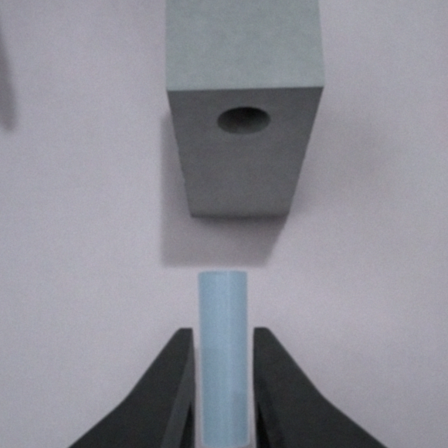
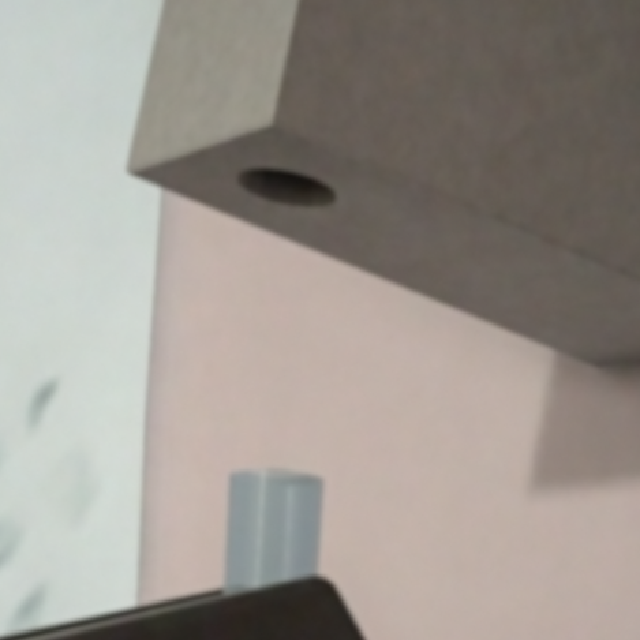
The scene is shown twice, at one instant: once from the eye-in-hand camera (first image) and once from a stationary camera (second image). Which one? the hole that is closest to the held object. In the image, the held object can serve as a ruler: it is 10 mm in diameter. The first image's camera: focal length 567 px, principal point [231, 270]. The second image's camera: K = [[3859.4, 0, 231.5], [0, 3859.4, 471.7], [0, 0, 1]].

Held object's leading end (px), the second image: [277, 472]
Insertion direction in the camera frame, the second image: [0.20, -0.95, 0.26]
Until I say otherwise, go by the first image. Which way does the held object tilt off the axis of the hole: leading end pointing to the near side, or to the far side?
Near side
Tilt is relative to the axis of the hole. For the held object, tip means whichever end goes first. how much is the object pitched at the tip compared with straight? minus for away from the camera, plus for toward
+10°
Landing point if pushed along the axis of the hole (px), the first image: [218, 143]
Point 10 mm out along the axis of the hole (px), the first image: [245, 168]
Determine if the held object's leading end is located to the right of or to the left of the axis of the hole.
Left
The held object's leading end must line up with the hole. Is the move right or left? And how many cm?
Right, 0.5 cm
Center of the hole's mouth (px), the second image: [286, 187]
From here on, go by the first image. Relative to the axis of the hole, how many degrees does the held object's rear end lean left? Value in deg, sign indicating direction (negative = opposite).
1
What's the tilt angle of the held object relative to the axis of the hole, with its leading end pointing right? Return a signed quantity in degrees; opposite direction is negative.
1
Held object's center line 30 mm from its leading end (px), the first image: [225, 424]
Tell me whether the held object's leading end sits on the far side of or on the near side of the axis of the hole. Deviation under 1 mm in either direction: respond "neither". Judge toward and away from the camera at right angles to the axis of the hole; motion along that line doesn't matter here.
Far side
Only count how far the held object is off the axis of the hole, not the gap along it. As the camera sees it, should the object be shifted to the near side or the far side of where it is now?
the near side
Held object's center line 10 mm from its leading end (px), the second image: [271, 568]
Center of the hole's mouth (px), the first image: [243, 121]
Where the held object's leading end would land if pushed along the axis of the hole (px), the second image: [328, 225]
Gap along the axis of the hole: 2.8 cm
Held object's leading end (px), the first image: [222, 270]
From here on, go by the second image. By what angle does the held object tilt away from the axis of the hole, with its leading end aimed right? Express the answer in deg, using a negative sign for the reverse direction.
-9
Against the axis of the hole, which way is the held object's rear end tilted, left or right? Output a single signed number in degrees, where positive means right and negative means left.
9
